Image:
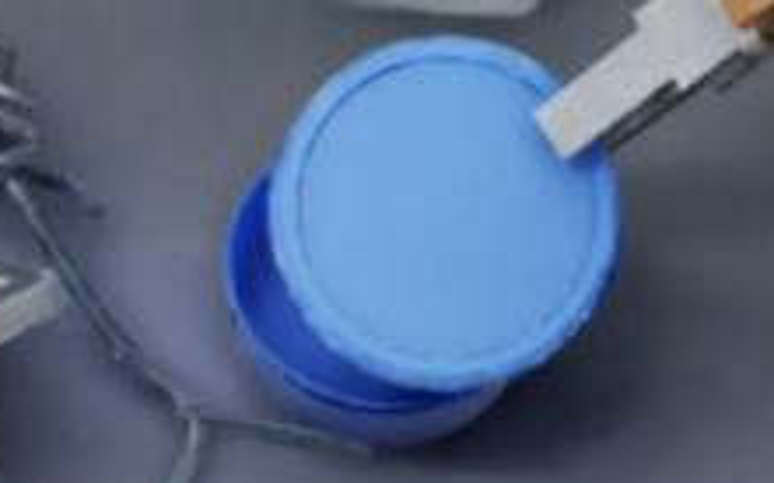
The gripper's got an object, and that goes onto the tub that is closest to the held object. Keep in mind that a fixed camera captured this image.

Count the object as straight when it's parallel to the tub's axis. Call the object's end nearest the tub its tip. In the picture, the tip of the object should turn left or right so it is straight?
right
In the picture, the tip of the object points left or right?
left
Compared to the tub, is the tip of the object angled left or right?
Left.
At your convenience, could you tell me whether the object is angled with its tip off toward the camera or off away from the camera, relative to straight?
Away
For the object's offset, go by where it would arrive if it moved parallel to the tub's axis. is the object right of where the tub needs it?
yes
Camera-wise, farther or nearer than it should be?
Farther
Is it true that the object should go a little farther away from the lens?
No
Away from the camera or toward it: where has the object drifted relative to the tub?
Away from it
